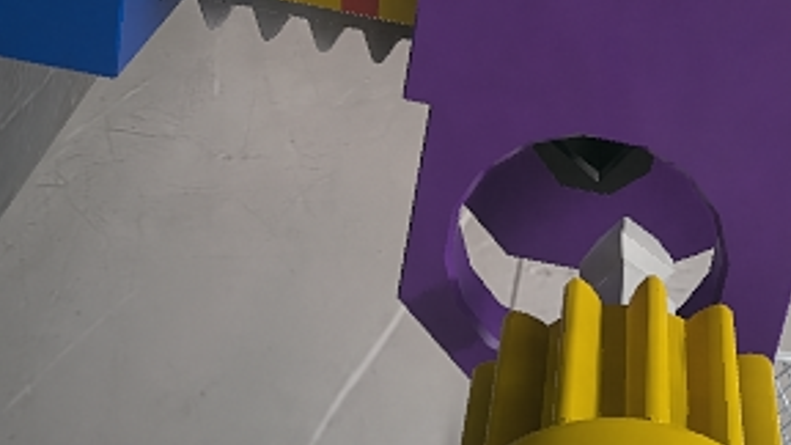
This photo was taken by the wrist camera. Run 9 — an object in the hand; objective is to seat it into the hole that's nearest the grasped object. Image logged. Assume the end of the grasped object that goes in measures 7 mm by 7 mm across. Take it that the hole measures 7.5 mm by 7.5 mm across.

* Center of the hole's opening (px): (596, 137)
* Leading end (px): (626, 239)
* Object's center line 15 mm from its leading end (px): (624, 338)
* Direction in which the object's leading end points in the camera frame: [0.05, -0.39, 0.92]
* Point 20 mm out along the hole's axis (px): (589, 221)
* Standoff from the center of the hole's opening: 0.0300 m
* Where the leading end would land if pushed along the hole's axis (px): (631, 110)
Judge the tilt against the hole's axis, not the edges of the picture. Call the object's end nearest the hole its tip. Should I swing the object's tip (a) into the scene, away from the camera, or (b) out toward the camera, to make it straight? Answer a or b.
a
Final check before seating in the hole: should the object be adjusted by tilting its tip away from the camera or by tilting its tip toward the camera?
It should be adjusted by tilting its tip 5° away from the camera.
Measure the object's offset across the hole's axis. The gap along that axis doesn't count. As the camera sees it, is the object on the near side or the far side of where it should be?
the near side
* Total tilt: 5°
